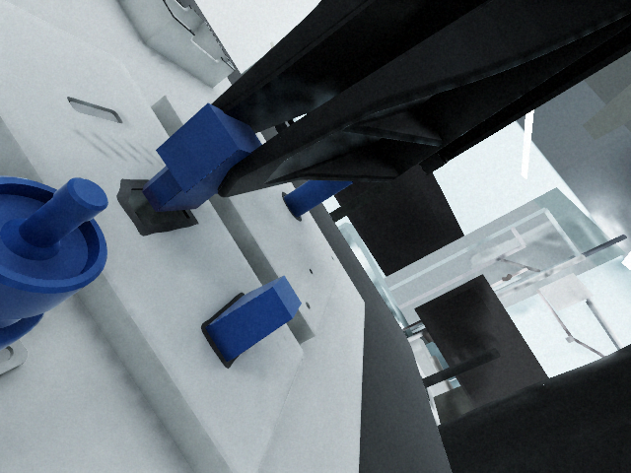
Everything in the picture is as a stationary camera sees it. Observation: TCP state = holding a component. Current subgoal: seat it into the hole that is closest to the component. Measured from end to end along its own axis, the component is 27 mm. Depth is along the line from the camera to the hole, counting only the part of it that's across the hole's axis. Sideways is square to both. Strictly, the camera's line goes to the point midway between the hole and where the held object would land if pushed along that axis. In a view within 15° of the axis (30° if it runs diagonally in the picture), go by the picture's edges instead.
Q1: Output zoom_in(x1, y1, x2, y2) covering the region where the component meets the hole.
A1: zoom_in(110, 90, 320, 300)
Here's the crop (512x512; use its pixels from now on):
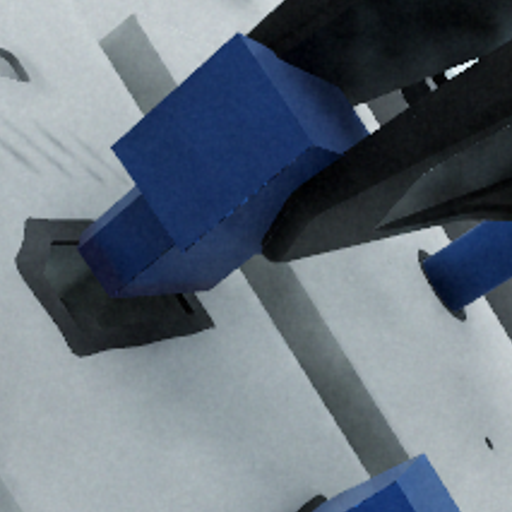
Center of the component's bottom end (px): [144, 264]
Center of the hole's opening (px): [119, 281]
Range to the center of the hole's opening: 8.7 cm
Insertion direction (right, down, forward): [-0.84, 0.50, 0.23]
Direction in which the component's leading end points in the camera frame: [-0.80, 0.54, 0.24]
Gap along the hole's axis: 1.7 mm
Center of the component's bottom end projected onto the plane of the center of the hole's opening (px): [133, 273]
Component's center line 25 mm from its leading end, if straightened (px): [324, 133]
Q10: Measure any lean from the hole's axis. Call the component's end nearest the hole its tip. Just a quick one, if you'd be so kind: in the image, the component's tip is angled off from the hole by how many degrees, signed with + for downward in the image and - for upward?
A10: +3.2°
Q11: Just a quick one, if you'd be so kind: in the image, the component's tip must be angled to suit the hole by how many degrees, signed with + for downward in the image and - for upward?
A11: -3.2°
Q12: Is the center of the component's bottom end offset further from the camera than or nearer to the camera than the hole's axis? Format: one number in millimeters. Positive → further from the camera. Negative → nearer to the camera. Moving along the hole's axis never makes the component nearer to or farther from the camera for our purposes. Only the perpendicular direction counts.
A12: +3.1
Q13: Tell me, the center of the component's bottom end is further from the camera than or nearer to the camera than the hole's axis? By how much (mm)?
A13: Further, 3.1 mm
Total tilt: 3.2°
